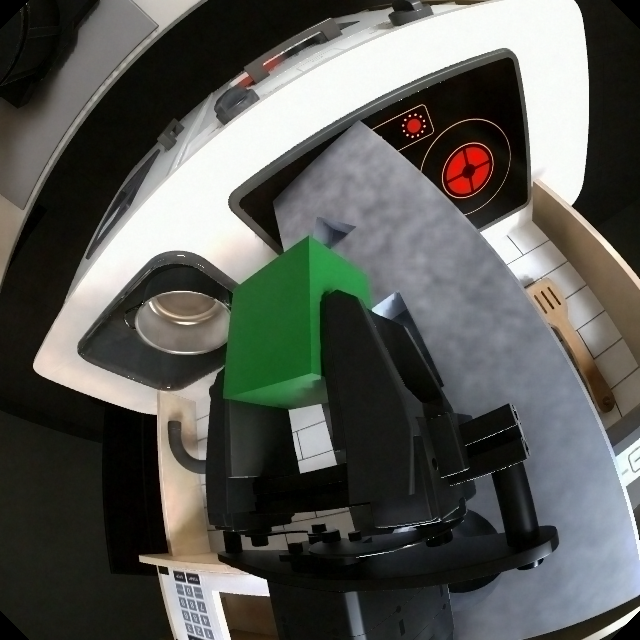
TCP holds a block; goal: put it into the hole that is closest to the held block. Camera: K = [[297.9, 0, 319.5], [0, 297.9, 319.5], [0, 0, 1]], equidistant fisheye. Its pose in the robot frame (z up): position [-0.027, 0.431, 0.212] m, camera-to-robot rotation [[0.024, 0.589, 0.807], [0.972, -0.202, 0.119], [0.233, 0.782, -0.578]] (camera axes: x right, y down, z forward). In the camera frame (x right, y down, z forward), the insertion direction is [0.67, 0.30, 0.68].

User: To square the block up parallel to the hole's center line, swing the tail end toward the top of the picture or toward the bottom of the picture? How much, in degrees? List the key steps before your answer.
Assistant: Leading end at (327, 345)
20 mm back along its center line: (280, 327)
If it were straight, that would be at (281, 328)
The difference has a component of 0.1 px toward the top of the picture
At about 3.52 px/mm, that's 0.1 / 3.52 = 0.0 mm
Its tail end leans asin(0.0 / 20) = 0° that way
Final answer: 0°
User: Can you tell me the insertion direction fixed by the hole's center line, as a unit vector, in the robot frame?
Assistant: [0.74, 0.67, 0.00]
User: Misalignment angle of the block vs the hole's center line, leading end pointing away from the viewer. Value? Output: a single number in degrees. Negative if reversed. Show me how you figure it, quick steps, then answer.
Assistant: Leading end at (327, 345)
20 mm back along its center line: (280, 327)
If it were straight, that would be at (281, 328)
The difference has a component of 1.0 px away from the viewer
At about 2.09 px/mm, that's 1.0 / 2.09 = 0.5 mm
Its tail end leans asin(0.5 / 20) = 1° that way, so its leading end points toward the viewer
Final answer: -1
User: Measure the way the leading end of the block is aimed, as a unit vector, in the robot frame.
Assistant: [0.73, 0.68, 0.02]
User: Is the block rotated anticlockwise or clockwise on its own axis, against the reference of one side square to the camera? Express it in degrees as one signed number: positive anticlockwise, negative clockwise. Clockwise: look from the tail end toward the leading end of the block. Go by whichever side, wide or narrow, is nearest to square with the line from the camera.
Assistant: 31
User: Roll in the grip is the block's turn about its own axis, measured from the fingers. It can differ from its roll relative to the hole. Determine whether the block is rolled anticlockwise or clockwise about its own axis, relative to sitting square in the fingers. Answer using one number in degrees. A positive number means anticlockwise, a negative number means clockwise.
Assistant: -10
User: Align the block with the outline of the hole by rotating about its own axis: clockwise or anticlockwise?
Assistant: Anticlockwise
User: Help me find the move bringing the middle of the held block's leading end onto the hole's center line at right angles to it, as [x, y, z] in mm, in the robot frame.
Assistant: [-1.2, 1.3, 1.5]
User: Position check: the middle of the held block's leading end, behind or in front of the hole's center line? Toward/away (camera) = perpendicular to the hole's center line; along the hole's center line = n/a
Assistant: Behind
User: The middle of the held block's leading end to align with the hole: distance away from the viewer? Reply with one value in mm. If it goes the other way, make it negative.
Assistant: -2.3
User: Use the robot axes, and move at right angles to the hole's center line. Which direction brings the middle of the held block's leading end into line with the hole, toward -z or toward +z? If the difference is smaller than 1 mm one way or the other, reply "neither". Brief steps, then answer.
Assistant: Move toward the bottom of the picture ≈ -0.3 mm, along [0.48, -0.54, 0.69]
Move away from the viewer ≈ -2.3 mm, along [0.46, -0.51, -0.73]
z: -0.3 × 0.69 + -2.3 × -0.73 = 1.5 mm
Final answer: +z
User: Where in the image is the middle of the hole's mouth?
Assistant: (374, 362)
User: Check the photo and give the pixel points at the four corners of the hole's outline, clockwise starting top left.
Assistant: (322, 343), (397, 289), (444, 385), (348, 434)
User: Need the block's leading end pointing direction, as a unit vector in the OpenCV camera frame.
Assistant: [0.68, 0.31, 0.66]
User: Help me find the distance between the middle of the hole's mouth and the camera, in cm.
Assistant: 11.6 cm
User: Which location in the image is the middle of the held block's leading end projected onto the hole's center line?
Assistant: (332, 346)
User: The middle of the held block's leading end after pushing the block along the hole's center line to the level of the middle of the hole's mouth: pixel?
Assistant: (369, 361)
